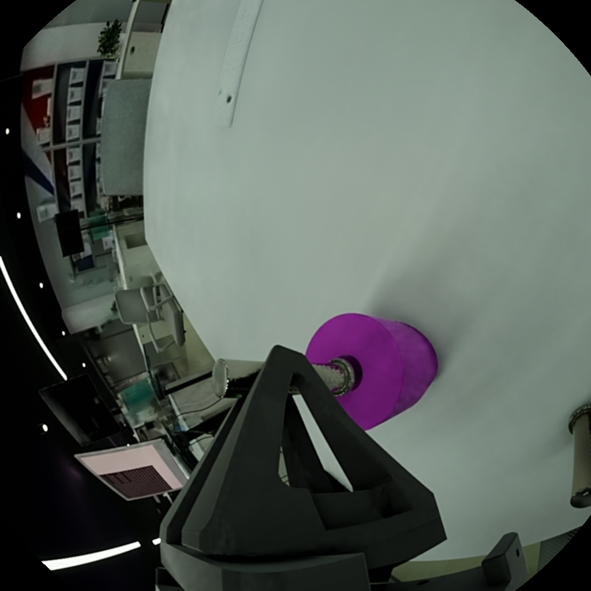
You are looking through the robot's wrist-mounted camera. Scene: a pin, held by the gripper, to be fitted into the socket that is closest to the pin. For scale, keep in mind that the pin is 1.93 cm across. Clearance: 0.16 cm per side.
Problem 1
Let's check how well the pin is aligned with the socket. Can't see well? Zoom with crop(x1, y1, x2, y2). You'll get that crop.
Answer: crop(160, 250, 420, 510)
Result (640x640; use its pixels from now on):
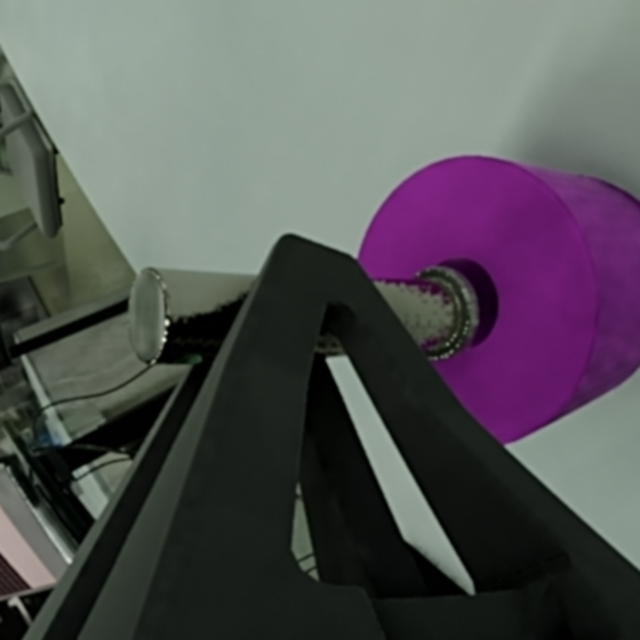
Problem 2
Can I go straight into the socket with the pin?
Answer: Not yet. Tilt the pin's back end 3° toward the bottom of the picture and 3° nearer to the camera, pivoting on its leading end. Move the pin 2 mm toward the top of the picture and 8 mm further from the camera. Then slide it straight in.
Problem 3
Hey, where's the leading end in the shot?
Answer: [442, 313]
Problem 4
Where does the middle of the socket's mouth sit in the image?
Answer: [457, 304]
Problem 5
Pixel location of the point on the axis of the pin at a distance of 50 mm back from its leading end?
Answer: [232, 318]
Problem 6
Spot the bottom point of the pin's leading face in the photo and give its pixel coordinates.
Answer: [446, 359]
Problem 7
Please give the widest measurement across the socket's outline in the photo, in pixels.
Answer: 94 px
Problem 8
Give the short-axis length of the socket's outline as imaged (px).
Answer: 78 px
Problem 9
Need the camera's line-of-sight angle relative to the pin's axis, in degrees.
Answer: 40°
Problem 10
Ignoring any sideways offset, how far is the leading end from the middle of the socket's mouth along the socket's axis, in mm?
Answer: 18 mm
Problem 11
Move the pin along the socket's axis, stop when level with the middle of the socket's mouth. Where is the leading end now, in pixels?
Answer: [488, 306]
